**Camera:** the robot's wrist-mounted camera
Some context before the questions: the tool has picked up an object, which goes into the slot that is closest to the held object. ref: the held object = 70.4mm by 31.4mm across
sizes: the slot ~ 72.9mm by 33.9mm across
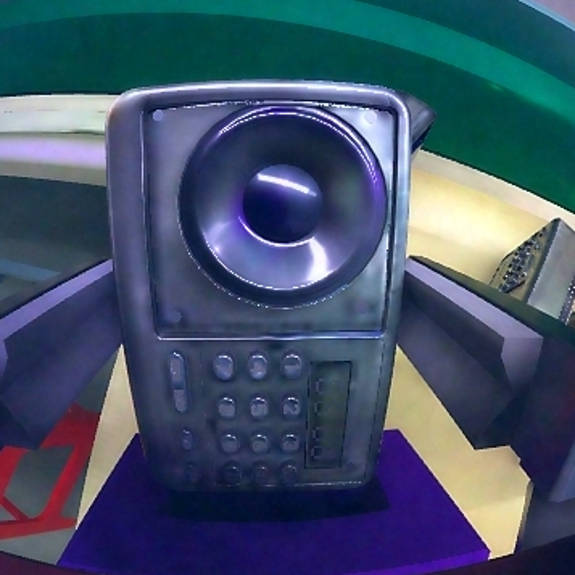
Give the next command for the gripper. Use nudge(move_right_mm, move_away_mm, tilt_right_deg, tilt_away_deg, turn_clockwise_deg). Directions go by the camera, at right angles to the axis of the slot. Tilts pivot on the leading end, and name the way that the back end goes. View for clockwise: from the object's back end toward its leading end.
nudge(3.4, -5.0, 0, 10, -1)
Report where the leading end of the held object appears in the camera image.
(261, 466)
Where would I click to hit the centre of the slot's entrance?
(272, 489)
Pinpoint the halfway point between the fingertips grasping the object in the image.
(259, 280)
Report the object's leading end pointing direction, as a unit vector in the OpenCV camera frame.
[0.00, 0.93, 0.36]
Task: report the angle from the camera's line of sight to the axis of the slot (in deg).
55
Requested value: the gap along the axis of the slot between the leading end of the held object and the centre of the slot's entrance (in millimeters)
6.0
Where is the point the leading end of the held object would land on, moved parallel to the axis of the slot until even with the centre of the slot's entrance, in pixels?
(261, 481)
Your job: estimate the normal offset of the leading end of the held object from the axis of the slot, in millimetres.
6.0
